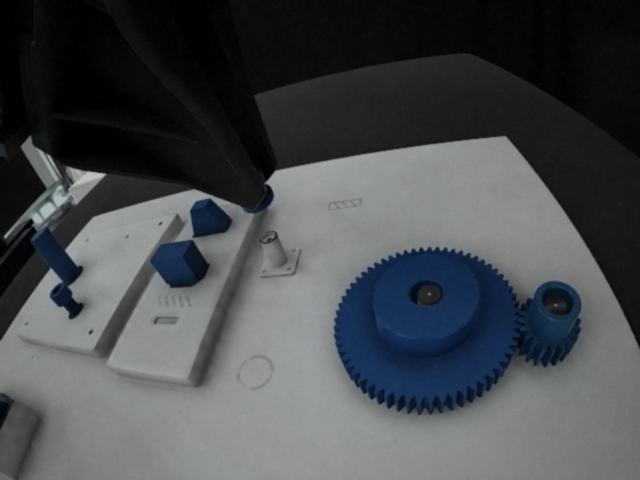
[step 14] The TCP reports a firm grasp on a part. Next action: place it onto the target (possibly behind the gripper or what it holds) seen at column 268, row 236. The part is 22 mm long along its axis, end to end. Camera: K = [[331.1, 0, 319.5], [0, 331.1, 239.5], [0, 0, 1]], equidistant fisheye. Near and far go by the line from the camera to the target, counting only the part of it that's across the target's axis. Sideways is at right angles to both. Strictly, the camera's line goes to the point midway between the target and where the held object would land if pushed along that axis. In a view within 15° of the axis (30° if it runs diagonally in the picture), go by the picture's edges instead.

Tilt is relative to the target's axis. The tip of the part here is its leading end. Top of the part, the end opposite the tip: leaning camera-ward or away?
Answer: Camera-ward
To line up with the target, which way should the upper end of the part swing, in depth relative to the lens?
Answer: Away from the lens
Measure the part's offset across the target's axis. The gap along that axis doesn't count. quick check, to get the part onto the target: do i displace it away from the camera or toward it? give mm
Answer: away from the camera, 2 mm
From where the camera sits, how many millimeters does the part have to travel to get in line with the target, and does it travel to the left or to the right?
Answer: 2 mm, to the left
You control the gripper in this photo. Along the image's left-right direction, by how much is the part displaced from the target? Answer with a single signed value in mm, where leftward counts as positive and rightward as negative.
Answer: -2 mm
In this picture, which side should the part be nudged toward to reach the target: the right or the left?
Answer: It should be nudged toward the left.
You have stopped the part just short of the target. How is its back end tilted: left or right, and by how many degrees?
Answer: Left, 5°
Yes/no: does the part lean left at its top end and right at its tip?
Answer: yes
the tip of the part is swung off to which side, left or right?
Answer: right
